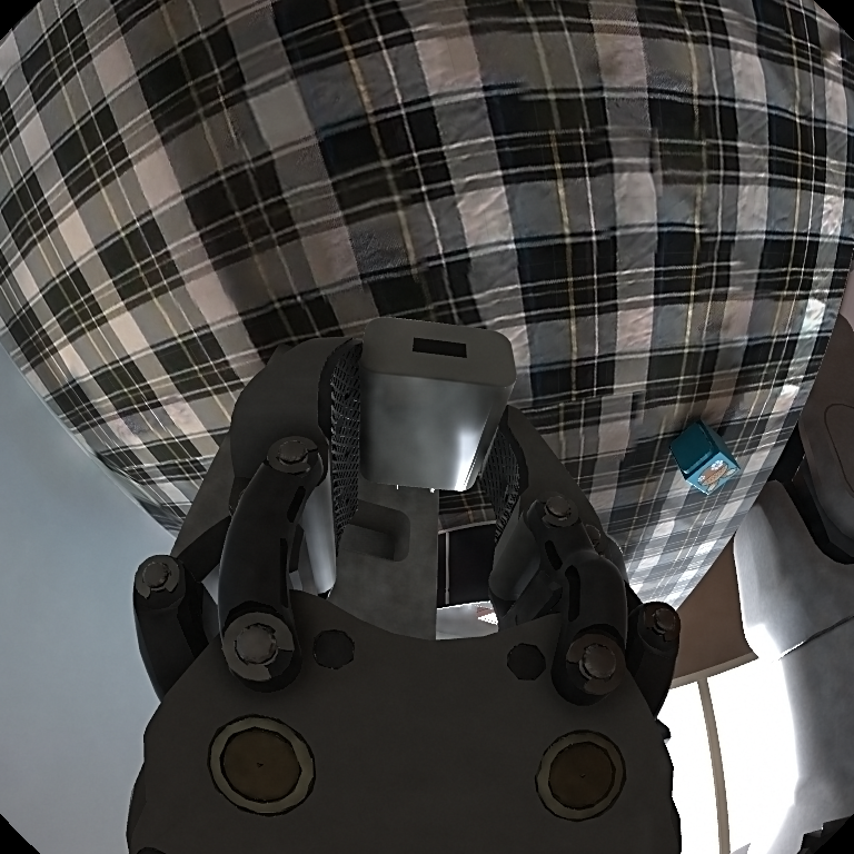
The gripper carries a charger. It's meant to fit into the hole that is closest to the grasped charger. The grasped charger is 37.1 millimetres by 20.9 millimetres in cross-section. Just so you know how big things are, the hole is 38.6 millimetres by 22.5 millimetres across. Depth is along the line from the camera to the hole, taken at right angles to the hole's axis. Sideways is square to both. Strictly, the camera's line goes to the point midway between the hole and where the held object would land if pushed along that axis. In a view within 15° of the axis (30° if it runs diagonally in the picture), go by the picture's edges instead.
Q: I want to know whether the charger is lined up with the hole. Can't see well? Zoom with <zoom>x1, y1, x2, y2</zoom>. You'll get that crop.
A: <zoom>260, 280, 600, 620</zoom>
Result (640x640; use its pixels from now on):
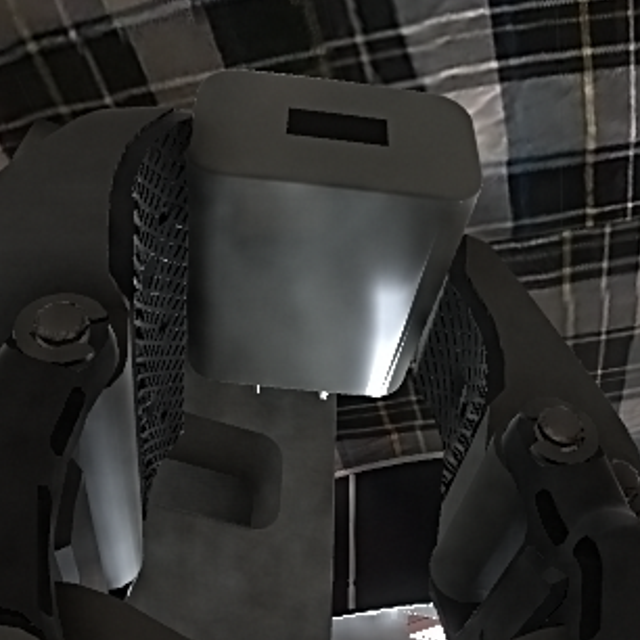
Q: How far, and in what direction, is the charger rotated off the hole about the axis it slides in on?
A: 2.0 degrees counterclockwise
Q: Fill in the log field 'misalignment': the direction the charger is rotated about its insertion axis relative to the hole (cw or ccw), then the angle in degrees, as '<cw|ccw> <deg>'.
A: ccw 2.0
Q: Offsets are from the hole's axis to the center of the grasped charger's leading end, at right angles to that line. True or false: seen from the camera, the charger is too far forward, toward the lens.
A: False
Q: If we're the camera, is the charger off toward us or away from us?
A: away from us
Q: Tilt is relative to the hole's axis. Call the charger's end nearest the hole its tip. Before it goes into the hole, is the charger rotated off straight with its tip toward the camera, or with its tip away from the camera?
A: It's rotated with its tip away from the camera.
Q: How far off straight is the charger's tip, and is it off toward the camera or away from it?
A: 13.2°, away from the camera
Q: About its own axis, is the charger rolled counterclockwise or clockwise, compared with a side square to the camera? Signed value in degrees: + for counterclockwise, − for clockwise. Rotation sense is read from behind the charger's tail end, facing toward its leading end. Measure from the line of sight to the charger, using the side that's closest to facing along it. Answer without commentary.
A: +6.0
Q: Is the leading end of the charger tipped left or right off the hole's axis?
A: right
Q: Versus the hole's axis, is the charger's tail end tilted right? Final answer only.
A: no
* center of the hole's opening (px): (188, 460)
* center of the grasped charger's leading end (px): (289, 385)
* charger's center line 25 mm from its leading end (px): (303, 308)
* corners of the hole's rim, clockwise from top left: (104, 387), (284, 439), (278, 534), (78, 482)
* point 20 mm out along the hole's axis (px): (218, 404)
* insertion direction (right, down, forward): [-0.39, 0.67, 0.63]
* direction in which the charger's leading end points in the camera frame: [-0.12, 0.62, 0.77]
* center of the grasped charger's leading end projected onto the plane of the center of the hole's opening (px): (260, 429)
